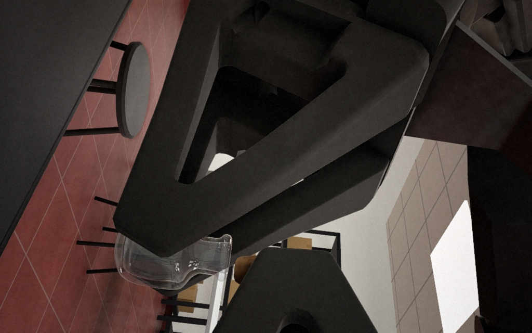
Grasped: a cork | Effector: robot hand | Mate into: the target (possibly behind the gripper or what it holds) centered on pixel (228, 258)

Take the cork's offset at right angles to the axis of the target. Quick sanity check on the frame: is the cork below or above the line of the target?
Below
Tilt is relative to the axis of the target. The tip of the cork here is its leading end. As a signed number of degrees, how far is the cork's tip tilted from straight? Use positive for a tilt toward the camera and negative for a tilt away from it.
-14°
